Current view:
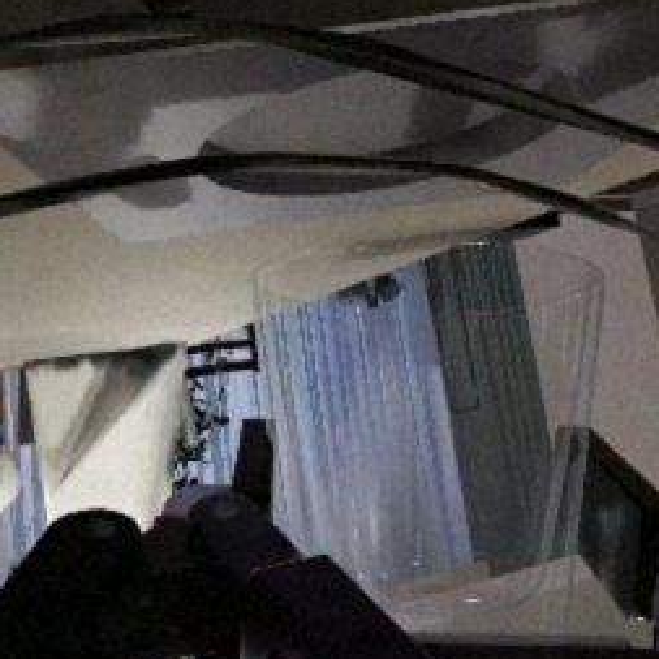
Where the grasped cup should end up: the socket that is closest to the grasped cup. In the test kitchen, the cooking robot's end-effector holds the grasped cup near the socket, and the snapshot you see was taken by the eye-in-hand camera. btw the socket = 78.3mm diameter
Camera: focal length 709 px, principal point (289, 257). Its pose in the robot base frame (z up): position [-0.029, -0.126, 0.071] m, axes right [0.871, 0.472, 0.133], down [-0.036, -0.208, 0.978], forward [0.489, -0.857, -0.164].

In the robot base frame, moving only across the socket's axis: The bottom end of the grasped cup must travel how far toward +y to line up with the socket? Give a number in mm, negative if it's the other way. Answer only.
9.5
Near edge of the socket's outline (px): (367, 70)

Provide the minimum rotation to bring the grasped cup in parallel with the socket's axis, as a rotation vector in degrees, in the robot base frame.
[-1, 11, 0]

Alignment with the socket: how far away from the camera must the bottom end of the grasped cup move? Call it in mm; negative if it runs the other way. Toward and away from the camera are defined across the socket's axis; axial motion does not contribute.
-14.7

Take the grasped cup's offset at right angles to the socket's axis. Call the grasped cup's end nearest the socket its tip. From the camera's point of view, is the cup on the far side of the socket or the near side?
The far side

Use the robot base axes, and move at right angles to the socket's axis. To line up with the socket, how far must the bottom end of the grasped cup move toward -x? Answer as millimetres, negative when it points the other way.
11.6
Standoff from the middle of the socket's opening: 29.1 mm

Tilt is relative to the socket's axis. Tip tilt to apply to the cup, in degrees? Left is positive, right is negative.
+8.7°
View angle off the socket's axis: 72.7 degrees
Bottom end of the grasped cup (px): (419, 284)

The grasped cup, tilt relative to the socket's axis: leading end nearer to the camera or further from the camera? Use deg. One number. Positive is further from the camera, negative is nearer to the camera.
6.3

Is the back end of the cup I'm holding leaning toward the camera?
Yes.
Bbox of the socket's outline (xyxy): [197, 58, 578, 196]
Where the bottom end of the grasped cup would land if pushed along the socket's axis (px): (399, 160)
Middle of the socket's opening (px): (382, 143)
